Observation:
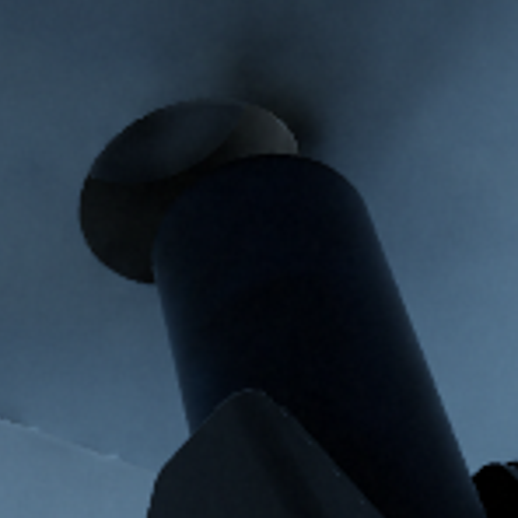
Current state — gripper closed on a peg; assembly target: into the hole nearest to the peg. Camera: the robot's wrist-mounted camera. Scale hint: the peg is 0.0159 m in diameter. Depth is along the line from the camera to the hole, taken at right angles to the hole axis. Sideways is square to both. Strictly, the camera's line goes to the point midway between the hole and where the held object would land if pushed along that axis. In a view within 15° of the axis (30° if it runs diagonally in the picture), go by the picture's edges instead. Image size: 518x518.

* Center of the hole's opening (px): (192, 195)
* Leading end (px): (261, 245)
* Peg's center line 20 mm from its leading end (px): (312, 415)
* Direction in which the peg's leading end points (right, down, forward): [-0.08, -0.56, 0.82]
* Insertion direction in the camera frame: [-0.21, -0.62, 0.75]
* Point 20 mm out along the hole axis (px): (269, 369)

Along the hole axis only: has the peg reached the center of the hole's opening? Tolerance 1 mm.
No
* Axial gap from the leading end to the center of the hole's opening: 8.2 mm
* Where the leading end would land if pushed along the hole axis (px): (229, 179)

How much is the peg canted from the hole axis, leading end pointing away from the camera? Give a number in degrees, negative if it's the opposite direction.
8

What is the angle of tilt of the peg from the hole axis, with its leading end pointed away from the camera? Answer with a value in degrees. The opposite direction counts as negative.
8

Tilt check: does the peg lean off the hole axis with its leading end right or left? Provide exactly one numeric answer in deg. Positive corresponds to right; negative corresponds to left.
5

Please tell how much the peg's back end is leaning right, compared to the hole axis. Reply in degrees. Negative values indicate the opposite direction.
-5
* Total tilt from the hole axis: 9°
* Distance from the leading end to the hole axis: 3.1 mm
